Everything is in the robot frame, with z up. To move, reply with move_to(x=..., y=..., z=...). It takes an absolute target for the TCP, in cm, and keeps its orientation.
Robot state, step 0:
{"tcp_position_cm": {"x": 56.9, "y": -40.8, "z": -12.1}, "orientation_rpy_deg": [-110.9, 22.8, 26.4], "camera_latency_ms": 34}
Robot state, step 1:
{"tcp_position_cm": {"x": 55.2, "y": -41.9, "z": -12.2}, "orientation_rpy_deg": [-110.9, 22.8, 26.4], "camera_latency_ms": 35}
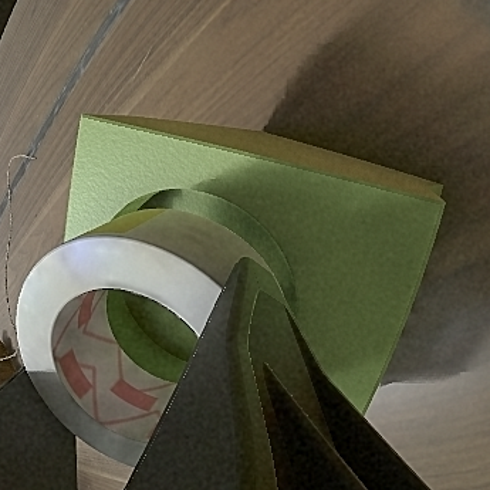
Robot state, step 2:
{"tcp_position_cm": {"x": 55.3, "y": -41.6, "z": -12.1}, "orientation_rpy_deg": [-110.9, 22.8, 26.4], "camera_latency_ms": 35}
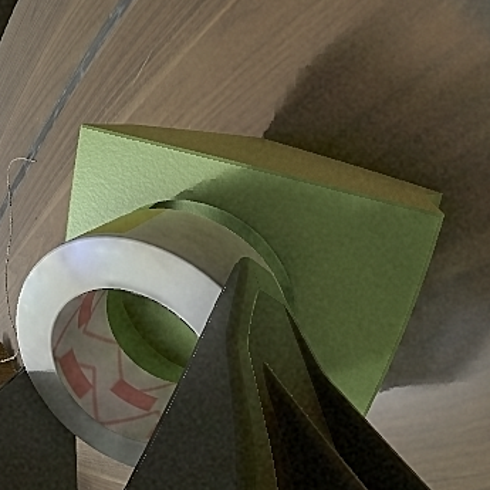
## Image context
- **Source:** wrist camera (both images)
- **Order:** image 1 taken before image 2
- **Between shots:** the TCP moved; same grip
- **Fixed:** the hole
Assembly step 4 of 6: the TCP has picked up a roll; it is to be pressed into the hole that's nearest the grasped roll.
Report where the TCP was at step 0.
{"x": 56.9, "y": -40.8, "z": -12.1}
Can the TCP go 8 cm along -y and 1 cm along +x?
move_to(x=56.3, y=-49.6, z=-12.1)
